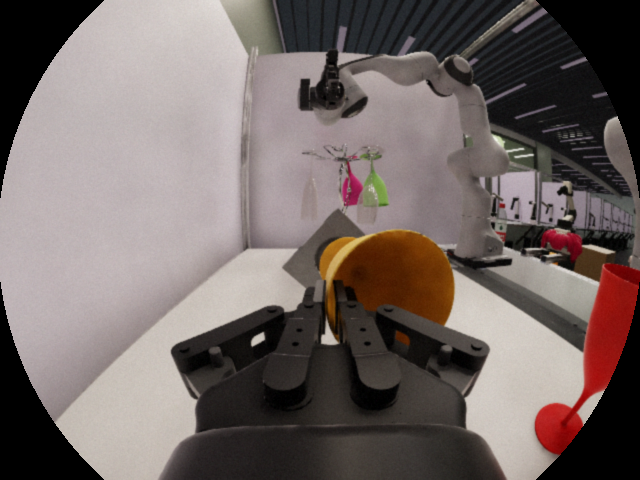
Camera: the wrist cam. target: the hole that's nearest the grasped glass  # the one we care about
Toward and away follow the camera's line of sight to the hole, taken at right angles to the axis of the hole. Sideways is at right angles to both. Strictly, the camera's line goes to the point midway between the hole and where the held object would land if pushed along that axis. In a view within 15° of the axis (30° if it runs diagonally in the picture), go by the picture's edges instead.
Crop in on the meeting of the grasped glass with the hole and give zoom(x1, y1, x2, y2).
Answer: zoom(240, 210, 480, 450)
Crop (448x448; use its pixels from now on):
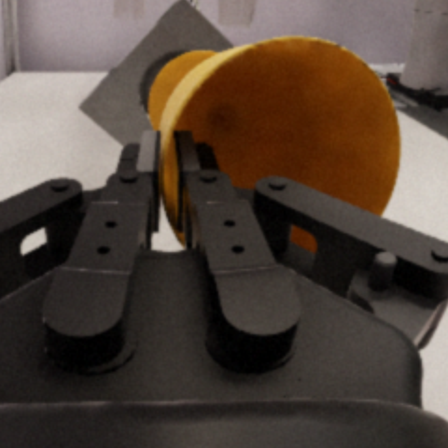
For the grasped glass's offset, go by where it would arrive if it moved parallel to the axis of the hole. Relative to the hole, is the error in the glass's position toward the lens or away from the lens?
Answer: Toward the lens
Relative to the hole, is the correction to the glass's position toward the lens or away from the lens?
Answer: Away from the lens
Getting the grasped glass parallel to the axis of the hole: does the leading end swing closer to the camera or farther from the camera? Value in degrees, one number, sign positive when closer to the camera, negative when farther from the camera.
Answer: 9
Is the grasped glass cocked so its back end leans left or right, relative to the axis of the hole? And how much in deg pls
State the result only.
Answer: Right, 5°
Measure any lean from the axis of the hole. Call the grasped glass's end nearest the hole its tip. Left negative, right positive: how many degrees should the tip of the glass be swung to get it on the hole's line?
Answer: 5°
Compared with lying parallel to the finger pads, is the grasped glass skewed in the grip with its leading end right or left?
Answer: Left
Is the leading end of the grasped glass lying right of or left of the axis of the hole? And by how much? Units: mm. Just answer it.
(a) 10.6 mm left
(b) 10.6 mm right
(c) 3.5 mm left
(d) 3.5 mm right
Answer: b
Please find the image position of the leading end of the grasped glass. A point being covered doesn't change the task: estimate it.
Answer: (202, 104)
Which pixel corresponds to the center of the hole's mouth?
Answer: (182, 92)
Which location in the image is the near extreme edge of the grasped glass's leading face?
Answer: (179, 56)
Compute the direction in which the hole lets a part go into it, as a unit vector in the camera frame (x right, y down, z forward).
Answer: [-0.04, -0.19, 0.98]
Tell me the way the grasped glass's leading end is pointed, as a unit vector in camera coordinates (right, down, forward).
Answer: [-0.05, -0.01, 1.00]
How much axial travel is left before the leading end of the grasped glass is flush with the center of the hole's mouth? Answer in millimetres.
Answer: Unclear at this size: probably 68 to 107 mm. A closer look would settle it.
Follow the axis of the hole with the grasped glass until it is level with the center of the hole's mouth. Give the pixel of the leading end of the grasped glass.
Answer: (187, 77)
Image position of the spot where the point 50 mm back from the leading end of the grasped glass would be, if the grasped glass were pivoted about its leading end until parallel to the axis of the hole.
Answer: (215, 130)
